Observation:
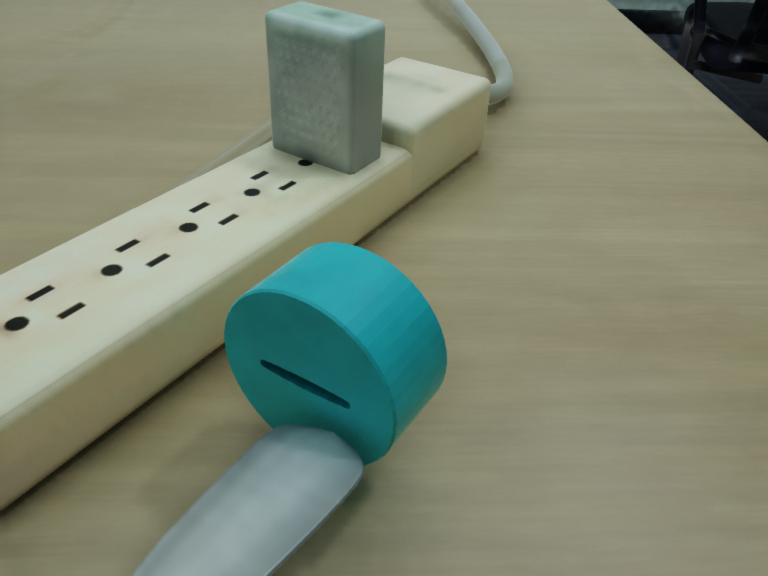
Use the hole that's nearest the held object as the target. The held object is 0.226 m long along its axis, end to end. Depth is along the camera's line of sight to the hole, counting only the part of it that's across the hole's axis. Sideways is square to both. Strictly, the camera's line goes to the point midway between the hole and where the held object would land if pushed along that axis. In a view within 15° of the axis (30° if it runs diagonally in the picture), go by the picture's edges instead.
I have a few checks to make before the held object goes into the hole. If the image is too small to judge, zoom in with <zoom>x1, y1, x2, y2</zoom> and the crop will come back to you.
<zoom>160, 266, 470, 576</zoom>
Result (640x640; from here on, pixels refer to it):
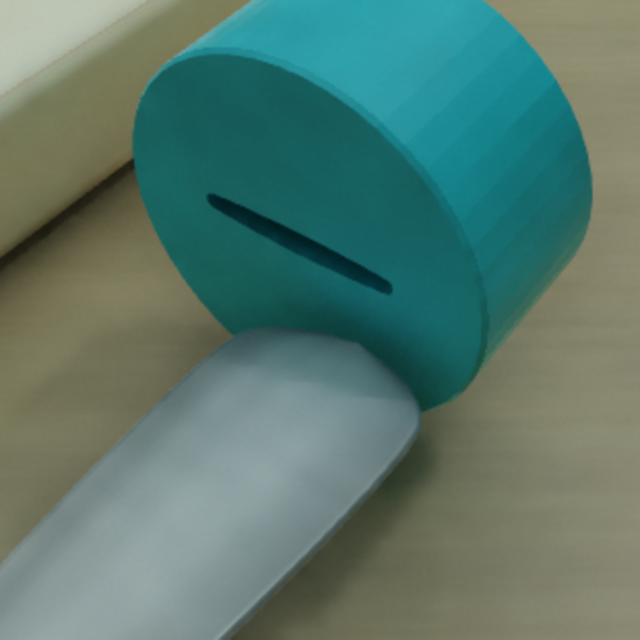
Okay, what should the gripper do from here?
Tilt the held object's tail end 4° to the far side, pivoting on its leading end. Move the held object 12 mm left and 3 mm to the near side. Then slide it straight in.
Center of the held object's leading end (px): (359,349)
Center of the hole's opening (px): (296,243)
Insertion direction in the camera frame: [0.53, -0.48, 0.69]
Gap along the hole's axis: 2 mm
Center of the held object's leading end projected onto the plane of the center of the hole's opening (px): (370,337)
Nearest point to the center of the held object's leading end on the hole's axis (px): (284,254)
